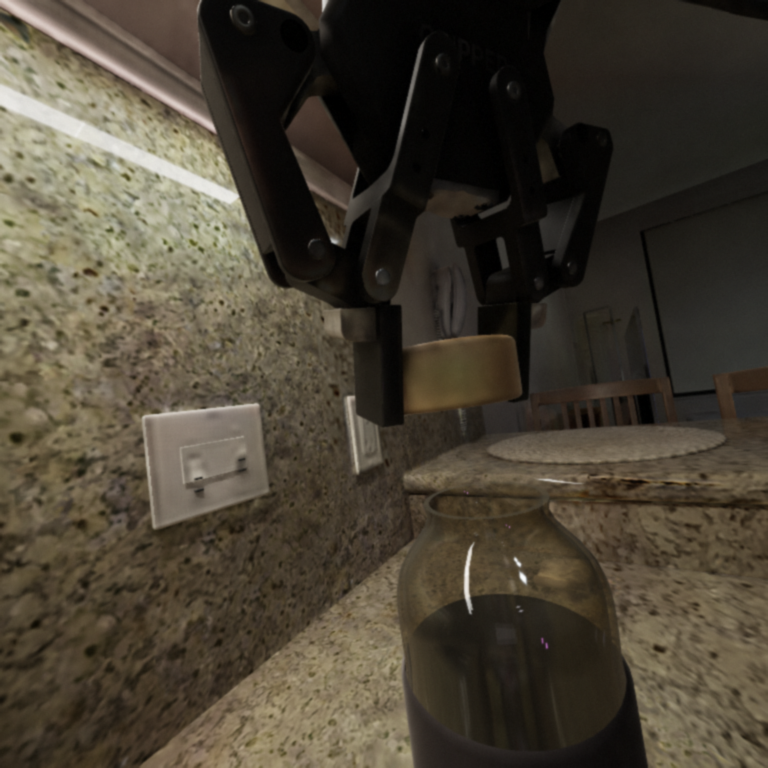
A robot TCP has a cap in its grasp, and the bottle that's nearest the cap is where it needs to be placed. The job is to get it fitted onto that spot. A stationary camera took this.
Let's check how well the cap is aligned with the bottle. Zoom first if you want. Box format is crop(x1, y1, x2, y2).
crop(310, 240, 620, 550)
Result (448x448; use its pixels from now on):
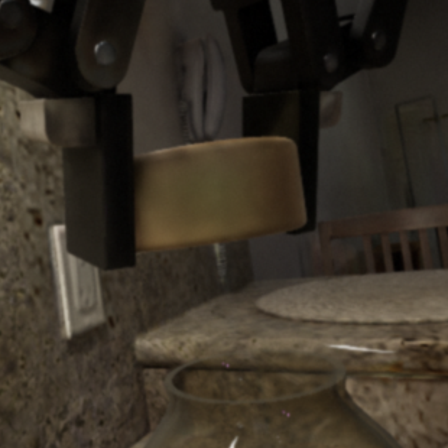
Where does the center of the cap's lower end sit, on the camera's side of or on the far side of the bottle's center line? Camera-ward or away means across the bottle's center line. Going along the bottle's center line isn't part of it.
far side
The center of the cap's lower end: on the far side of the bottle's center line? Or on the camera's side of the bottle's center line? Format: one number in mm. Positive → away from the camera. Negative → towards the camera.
+5.3
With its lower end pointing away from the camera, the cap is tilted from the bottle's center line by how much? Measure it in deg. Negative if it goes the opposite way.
+1
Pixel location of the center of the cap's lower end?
(201, 239)
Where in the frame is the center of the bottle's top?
(250, 371)
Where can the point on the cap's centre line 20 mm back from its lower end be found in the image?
(190, 161)
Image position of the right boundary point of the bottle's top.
(344, 364)
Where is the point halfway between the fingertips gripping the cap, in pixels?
(196, 255)
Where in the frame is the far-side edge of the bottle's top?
(245, 349)
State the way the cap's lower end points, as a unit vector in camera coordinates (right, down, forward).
[0.13, 0.99, -0.03]
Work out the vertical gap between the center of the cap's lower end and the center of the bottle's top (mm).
31.8 mm
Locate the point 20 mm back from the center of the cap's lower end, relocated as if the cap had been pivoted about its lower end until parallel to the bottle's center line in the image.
(190, 161)
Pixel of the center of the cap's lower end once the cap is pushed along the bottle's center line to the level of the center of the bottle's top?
(220, 367)
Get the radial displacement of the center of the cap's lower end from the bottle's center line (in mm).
8.6 mm
